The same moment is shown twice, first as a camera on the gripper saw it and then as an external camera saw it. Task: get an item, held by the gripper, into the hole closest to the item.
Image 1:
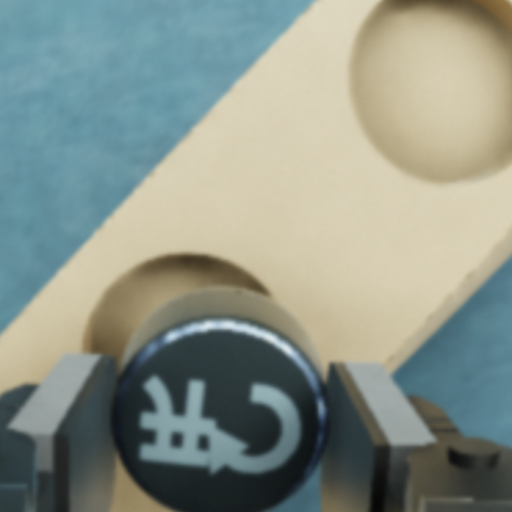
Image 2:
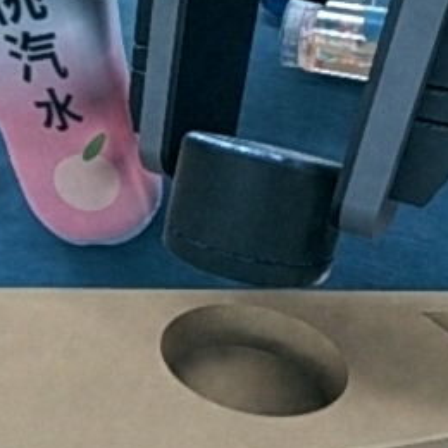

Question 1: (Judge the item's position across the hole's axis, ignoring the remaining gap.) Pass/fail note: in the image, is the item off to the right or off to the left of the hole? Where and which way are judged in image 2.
Off to the left
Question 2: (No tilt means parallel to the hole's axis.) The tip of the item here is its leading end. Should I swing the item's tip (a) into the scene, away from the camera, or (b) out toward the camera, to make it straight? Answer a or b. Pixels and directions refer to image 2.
a
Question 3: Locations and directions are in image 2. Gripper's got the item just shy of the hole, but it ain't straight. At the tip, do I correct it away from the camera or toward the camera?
Away
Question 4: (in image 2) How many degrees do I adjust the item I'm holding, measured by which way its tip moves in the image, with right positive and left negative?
2°
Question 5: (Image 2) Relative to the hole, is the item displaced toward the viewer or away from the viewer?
Away from the viewer
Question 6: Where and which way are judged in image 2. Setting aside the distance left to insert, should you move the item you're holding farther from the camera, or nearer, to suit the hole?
Nearer
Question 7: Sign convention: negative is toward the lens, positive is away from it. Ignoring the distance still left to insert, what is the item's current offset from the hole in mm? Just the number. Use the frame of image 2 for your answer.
2.3
